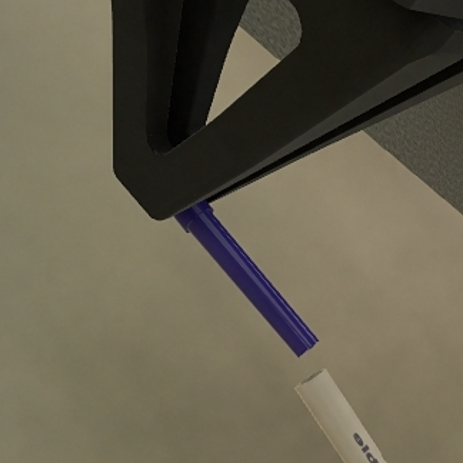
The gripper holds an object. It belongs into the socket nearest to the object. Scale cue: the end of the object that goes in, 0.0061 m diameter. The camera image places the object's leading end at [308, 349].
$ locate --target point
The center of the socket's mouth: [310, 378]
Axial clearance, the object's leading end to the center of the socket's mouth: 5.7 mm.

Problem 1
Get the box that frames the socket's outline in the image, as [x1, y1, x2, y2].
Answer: [297, 370, 322, 386]
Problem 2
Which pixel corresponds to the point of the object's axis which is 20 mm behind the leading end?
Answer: [249, 279]
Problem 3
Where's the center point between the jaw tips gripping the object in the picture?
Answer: [153, 194]
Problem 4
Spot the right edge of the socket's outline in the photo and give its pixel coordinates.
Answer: [322, 369]
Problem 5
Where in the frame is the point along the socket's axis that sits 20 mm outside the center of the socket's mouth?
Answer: [259, 302]
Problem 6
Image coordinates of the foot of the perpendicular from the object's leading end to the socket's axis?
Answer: [296, 357]
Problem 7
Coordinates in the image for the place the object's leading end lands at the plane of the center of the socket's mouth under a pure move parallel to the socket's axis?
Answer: [323, 370]
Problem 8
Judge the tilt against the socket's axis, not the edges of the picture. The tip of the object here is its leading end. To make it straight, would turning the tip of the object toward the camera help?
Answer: No
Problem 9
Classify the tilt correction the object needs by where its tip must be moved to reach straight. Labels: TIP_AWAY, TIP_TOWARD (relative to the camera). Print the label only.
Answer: TIP_AWAY
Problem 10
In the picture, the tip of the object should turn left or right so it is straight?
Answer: left
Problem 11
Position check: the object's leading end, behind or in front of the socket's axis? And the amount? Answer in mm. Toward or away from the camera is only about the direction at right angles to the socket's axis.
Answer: Hard to tell from this view: probably between 7.0 mm in front and 7.0 mm behind. I'd look again from closer, or from another side.
